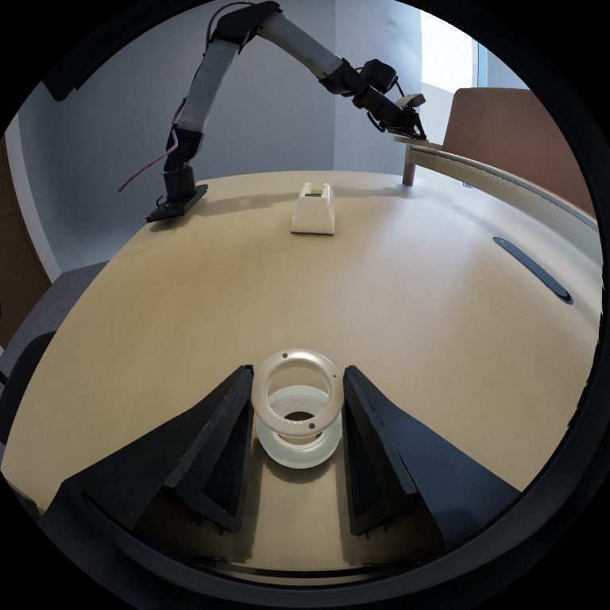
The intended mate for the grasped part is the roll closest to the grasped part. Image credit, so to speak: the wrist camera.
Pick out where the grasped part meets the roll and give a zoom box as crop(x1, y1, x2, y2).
crop(220, 320, 380, 480)
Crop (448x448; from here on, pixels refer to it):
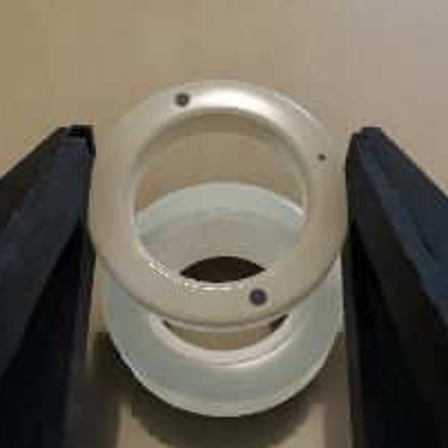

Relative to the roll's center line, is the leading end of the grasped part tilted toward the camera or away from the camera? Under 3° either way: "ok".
Away

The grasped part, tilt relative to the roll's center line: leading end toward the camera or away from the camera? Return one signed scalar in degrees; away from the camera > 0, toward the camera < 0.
10

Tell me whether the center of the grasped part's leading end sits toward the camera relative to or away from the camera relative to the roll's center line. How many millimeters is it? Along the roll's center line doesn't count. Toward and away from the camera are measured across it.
3.9 mm away
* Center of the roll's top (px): (222, 282)
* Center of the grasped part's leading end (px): (218, 211)
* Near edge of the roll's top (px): (230, 399)
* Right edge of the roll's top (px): (345, 273)
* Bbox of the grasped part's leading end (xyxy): [94, 101, 343, 333]
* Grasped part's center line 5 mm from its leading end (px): (218, 200)
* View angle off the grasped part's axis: 18°
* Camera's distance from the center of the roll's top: 12.3 cm
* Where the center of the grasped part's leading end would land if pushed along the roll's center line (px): (221, 263)
